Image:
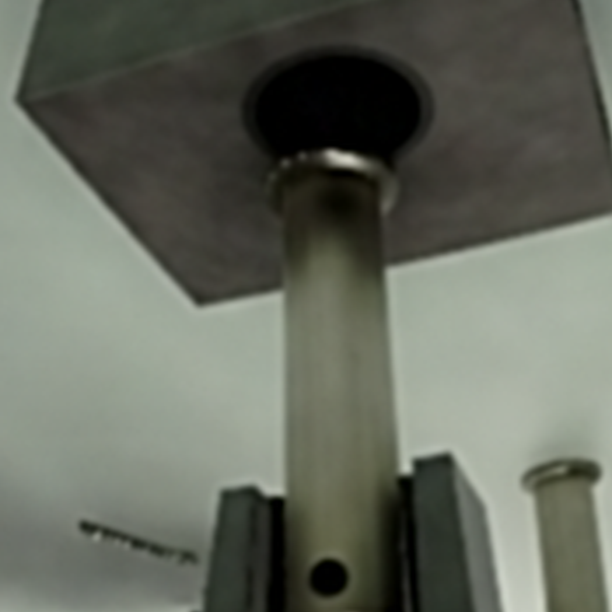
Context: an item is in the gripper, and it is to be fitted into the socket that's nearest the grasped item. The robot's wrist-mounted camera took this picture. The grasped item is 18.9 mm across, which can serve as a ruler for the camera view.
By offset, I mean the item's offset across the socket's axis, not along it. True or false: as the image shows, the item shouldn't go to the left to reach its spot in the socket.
True
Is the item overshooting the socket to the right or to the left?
left
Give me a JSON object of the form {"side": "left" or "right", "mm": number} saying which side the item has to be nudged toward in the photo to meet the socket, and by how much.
{"side": "right", "mm": 1}
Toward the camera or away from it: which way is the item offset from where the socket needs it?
Away
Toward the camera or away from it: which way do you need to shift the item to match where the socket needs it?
Toward
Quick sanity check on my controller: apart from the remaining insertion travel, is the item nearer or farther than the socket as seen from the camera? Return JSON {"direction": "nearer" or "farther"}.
{"direction": "farther"}
